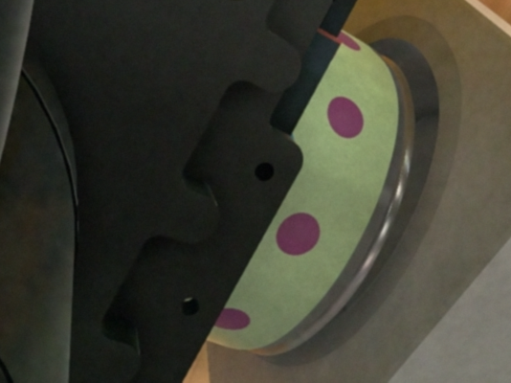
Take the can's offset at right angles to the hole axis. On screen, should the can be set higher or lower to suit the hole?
higher
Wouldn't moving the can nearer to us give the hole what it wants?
No
